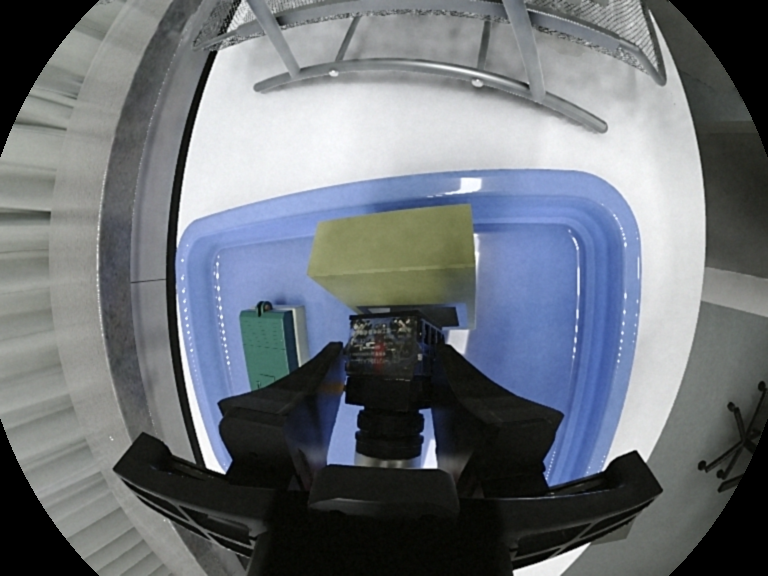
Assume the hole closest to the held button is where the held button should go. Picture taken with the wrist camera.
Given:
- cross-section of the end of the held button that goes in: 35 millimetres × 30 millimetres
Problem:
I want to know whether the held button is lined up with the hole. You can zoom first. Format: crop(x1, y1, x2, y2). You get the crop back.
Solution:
crop(270, 280, 530, 540)
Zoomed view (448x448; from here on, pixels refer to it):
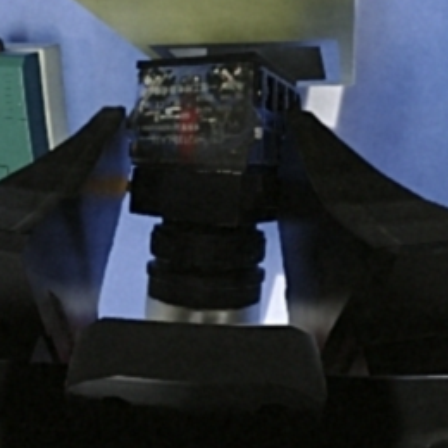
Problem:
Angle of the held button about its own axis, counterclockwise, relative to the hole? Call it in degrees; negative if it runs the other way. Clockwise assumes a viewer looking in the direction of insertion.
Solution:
12
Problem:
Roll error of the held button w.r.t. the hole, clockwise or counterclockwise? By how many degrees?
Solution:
counterclockwise, 12 degrees
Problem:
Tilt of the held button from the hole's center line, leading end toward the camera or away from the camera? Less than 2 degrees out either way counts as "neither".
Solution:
neither
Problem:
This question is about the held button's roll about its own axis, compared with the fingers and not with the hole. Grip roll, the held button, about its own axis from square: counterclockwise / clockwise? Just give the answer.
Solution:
counterclockwise
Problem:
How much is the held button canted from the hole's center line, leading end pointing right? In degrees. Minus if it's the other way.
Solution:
0
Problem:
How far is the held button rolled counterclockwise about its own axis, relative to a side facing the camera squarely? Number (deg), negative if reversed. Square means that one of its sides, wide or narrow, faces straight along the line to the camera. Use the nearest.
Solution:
28
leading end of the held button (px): (219, 70)
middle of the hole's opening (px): (253, 66)
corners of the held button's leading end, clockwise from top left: (136, 60), (255, 50), (297, 79), (193, 85)
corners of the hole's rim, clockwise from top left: (167, 49), (319, 45), (326, 80), (204, 81)
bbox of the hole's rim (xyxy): [167, 45, 326, 81]
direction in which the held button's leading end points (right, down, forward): [0.07, -0.94, 0.35]
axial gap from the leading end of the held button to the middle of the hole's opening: 1.7 mm
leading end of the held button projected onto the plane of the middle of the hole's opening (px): (220, 64)
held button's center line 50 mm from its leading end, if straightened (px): (205, 261)
